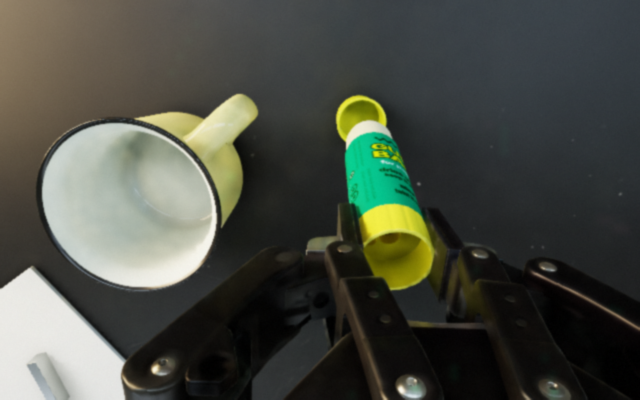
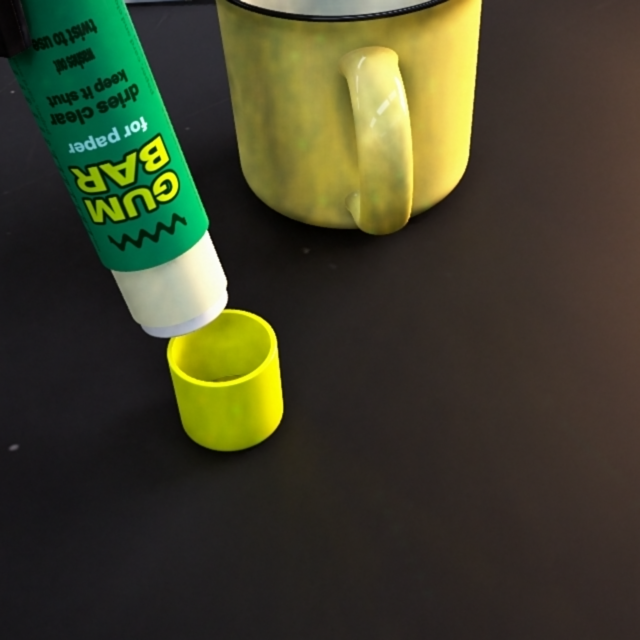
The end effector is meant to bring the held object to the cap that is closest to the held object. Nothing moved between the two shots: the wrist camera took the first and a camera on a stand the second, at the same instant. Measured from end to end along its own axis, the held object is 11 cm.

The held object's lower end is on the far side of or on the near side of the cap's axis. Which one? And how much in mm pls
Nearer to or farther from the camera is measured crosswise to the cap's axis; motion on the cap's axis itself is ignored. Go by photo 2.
3.9 mm to the far side
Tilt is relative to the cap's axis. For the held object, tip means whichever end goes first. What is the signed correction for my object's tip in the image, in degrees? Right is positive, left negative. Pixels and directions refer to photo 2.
-11°
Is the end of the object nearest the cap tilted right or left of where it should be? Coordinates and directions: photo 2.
right
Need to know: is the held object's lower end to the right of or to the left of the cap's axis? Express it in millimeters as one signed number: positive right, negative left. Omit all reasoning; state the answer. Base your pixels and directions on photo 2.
-8.2
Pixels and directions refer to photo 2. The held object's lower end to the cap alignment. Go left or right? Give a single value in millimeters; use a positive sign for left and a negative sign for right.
-8.2
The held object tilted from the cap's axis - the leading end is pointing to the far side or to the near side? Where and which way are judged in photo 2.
near side
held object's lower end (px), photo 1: (368, 139)
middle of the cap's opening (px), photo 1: (361, 123)
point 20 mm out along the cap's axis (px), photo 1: (364, 127)
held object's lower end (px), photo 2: (185, 311)
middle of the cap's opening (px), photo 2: (221, 346)
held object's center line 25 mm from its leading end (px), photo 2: (152, 234)
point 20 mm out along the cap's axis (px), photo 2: (213, 292)
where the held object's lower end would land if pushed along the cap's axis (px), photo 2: (190, 342)
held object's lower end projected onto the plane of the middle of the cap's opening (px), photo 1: (366, 136)
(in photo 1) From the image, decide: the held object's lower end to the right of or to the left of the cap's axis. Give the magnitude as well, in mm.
3.3 mm right
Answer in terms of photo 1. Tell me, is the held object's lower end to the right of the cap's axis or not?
yes
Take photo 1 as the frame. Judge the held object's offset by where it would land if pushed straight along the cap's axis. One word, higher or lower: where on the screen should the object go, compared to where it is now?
higher
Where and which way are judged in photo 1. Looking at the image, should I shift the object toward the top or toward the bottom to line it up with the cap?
Shift it toward the top of the image.
